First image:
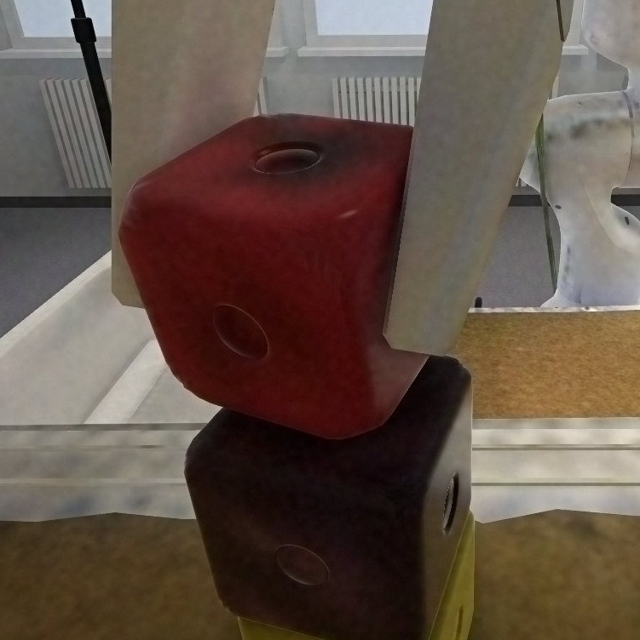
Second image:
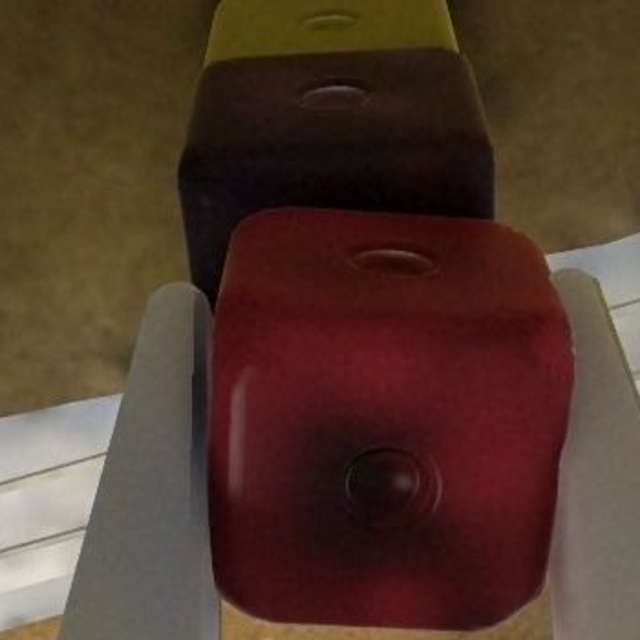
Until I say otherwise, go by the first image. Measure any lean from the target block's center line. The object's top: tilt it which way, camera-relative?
Away from the camera.

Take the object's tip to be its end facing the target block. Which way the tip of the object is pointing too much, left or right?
It points too much to the right.

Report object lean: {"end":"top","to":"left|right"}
{"end":"top","to":"left"}

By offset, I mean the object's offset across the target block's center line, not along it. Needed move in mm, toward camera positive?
5 mm

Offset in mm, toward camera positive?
-5 mm

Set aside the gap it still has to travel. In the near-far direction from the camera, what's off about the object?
It's too far from the camera.

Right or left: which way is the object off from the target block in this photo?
It's off to the left.

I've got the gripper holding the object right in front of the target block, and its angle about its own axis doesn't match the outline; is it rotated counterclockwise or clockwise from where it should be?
It's rotated 8° clockwise from where it should be.

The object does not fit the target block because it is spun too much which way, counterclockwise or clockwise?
clockwise

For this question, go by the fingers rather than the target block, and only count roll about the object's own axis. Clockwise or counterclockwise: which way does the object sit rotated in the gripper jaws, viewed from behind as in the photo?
Clockwise

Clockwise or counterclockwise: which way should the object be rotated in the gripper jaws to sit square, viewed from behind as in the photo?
Counterclockwise

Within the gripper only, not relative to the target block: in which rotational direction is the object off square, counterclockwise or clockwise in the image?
Clockwise
